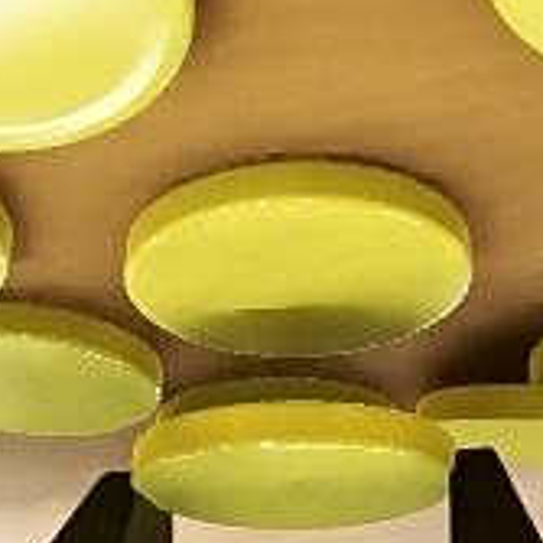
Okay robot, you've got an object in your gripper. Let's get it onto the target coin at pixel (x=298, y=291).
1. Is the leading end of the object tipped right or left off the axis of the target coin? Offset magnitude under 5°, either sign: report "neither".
neither
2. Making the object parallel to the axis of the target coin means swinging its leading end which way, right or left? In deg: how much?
left, 1°
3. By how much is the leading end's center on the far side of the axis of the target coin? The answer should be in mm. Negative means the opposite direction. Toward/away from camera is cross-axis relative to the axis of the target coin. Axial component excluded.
13.1
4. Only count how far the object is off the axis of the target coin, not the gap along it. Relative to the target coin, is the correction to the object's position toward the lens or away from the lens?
Toward the lens
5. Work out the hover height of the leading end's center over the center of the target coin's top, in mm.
9.7 mm
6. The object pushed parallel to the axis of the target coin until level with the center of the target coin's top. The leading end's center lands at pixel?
(294,355)
